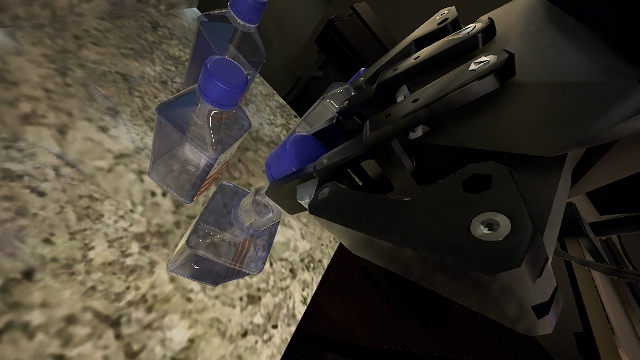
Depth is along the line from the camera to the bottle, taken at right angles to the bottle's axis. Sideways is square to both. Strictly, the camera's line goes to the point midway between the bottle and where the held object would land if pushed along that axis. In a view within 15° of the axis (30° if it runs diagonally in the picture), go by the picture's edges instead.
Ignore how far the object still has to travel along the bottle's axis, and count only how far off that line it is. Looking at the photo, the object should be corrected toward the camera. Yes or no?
Yes
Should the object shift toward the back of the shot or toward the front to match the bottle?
Toward the front
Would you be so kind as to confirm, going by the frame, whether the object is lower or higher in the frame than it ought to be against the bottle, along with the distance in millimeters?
Higher, 6.6 mm
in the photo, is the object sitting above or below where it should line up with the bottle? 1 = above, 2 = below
1
